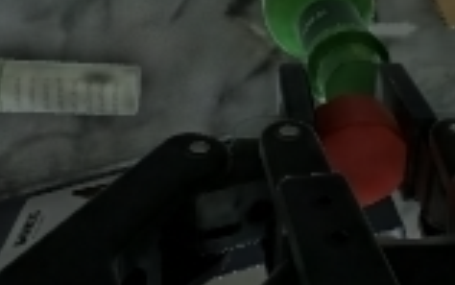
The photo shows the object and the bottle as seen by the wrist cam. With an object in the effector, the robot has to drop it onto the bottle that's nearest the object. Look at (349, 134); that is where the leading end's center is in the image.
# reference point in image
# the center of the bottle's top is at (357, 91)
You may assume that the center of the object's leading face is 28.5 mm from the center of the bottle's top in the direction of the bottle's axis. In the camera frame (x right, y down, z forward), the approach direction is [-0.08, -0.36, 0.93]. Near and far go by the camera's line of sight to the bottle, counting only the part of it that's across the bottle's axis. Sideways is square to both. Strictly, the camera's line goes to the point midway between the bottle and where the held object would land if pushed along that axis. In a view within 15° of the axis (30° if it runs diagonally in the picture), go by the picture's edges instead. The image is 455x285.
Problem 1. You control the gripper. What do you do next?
Move the object 6.4 mm right and 4.6 mm to the far side. Then guide it straight on.
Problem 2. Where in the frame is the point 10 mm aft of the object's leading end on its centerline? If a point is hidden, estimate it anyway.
(357, 155)
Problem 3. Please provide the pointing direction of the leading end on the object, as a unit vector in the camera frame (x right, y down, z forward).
[-0.09, -0.36, 0.93]
